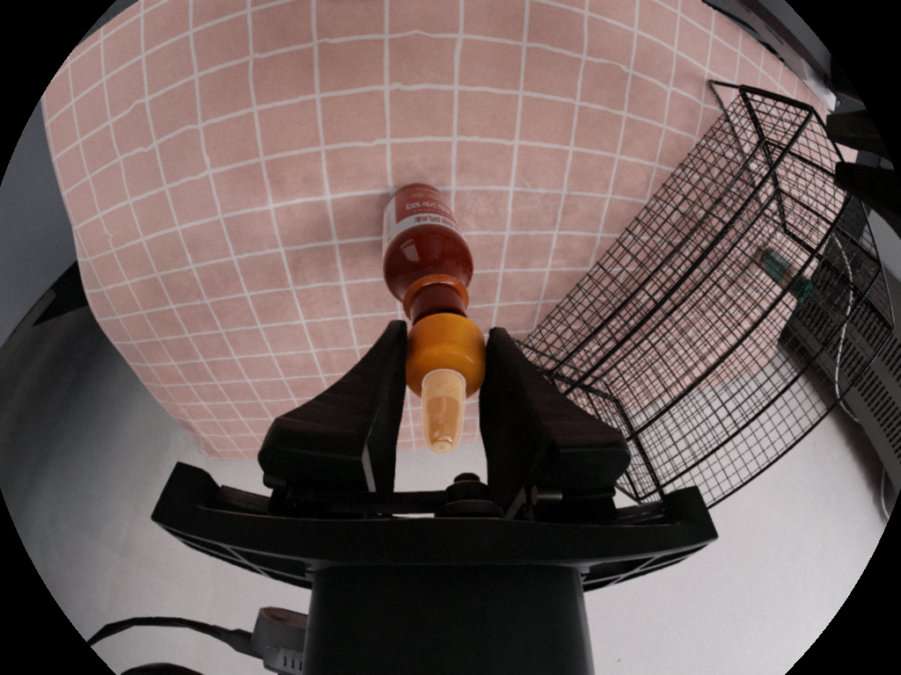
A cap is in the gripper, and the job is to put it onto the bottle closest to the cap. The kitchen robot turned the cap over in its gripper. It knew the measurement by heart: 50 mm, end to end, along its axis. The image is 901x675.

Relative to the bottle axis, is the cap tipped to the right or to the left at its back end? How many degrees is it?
8° left
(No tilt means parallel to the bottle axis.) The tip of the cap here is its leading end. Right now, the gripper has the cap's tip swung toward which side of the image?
Right
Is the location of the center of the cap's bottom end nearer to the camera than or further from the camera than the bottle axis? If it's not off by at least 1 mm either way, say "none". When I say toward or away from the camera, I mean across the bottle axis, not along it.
none
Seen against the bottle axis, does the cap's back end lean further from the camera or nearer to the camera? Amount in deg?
5° nearer
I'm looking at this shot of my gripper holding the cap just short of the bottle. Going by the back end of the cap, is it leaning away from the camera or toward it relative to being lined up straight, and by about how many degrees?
Toward the camera, 5°
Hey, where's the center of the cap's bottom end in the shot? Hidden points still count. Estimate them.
x=445, y=345
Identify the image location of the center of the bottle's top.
x=440, y=327
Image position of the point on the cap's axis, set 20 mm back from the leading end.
x=445, y=380
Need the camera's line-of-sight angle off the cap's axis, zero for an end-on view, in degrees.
40
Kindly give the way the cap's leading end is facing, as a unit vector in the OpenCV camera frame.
[-0.01, -0.62, 0.78]
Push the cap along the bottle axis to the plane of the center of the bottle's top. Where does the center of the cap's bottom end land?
x=441, y=327
